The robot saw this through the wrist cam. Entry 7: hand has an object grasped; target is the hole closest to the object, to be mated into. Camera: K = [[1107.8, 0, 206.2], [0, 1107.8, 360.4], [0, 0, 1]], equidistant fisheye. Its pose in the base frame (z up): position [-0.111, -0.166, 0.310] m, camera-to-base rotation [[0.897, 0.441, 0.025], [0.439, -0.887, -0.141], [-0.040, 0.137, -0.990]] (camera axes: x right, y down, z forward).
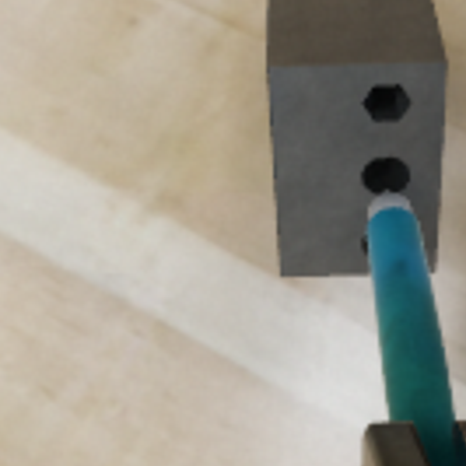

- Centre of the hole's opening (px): [386, 176]
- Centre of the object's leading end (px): [386, 191]
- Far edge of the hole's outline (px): [388, 195]
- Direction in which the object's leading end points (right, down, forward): [0.05, -0.63, 0.78]
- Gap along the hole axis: 10 mm
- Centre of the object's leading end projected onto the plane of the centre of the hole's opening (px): [383, 164]
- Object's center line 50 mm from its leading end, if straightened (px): [404, 365]

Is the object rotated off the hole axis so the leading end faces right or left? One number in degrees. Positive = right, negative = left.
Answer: -1.7

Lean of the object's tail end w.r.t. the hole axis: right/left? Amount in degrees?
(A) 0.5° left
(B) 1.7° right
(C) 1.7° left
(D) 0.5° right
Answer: B

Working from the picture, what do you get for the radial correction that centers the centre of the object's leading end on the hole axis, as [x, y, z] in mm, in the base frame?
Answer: [1.8, -1.9, -1.9]

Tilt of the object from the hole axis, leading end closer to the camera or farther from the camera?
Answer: Farther

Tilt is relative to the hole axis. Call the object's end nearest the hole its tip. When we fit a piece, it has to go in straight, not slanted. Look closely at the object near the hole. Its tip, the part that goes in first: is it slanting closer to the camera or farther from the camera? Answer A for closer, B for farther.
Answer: B

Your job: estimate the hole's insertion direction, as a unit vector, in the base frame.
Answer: [-0.25, 0.56, -0.79]

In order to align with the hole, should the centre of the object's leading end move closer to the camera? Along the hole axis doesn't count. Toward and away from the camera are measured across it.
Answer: No

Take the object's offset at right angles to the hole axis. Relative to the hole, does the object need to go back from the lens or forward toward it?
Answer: Back from the lens, 3 mm.

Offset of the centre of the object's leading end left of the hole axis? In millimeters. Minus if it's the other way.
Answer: 0
